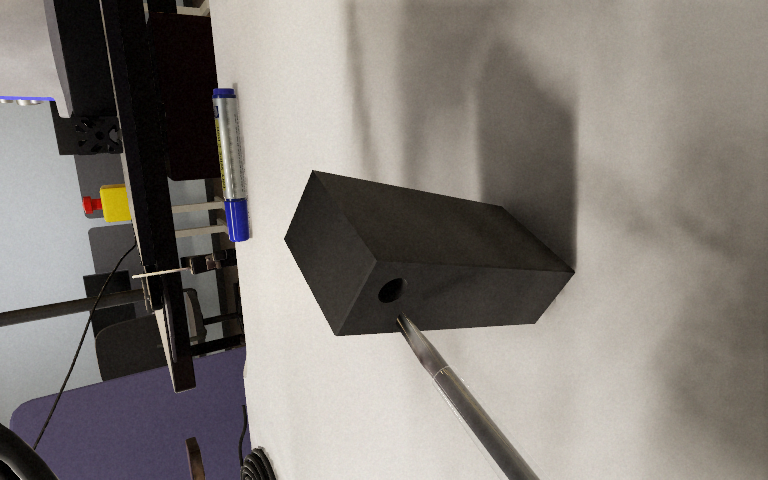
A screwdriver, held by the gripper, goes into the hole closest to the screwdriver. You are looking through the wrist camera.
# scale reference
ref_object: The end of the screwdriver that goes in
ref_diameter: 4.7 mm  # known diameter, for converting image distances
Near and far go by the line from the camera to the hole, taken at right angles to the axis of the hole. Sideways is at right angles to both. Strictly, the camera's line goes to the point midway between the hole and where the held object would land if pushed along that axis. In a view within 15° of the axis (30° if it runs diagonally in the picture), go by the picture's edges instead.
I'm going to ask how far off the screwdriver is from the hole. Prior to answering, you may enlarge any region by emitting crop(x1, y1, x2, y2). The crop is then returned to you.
crop(290, 210, 530, 450)
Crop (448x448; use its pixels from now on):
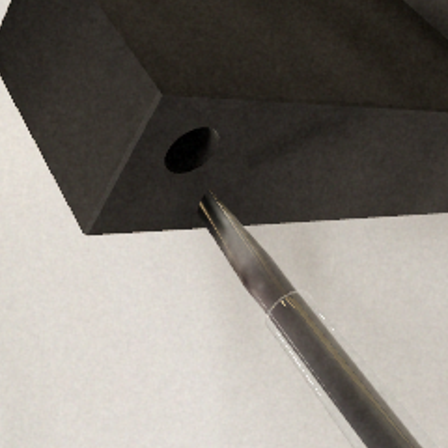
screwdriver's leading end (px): [203, 201]
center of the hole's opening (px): [192, 150]
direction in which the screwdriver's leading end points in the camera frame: [-0.50, -0.57, 0.65]
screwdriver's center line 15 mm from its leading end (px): [293, 317]
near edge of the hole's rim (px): [182, 135]
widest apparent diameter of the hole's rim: 62 px
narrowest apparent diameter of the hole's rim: 36 px
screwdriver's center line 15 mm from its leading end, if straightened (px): [286, 324]
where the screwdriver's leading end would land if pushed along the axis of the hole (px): [192, 185]
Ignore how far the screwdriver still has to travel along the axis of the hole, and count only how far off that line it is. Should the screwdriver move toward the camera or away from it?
toward
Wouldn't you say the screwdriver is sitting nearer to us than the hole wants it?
No
